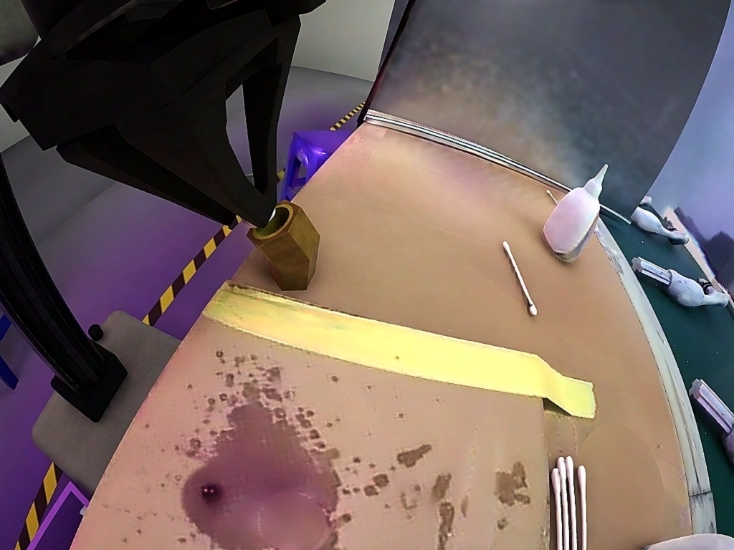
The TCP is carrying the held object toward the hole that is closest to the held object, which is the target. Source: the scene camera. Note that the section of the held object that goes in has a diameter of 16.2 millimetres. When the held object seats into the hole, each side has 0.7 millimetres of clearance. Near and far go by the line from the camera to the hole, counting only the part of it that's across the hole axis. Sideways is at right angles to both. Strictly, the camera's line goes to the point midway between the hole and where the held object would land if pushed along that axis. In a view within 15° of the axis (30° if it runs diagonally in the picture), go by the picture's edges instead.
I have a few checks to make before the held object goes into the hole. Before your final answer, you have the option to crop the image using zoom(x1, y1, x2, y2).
zoom(220, 170, 320, 270)
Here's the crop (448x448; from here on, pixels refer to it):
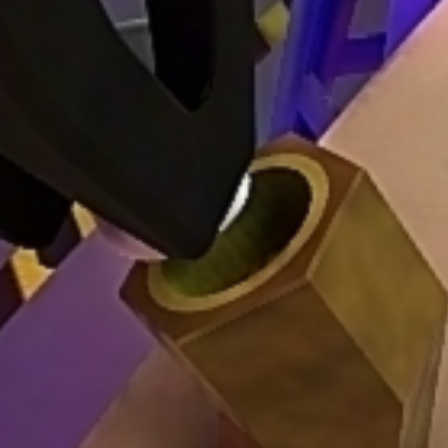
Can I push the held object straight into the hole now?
Not yet. Swing the held object's rear end 10 deg left and 8 deg away from the camera, pivoting on its leading end. Move the held object 3.2 mm right and 3.8 mm toward the camera. Then guide it straight in.
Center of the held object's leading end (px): (176,205)
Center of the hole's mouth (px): (235,229)
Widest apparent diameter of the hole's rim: 176 px
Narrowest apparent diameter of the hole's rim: 91 px
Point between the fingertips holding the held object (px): (140,202)
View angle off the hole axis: 59 deg
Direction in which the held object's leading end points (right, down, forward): [0.11, 0.59, 0.80]
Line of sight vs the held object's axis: 53 deg
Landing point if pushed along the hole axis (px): (198,234)
